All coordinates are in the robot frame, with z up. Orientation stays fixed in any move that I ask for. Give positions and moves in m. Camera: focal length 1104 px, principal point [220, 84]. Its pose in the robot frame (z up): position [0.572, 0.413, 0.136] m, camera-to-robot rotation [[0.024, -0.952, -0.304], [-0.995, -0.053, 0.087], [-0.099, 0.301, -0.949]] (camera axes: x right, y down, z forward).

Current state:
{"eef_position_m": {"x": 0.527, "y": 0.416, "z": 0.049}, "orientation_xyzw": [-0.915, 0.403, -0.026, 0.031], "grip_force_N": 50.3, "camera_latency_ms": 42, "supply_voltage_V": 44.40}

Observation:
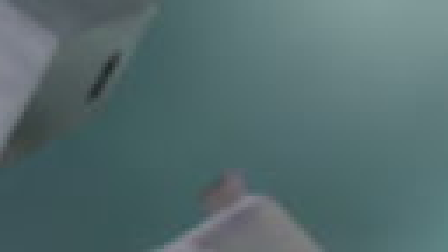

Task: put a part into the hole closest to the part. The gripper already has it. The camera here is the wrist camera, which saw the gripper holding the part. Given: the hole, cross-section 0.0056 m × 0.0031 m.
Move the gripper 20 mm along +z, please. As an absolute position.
{"x": 0.527, "y": 0.416, "z": 0.069}
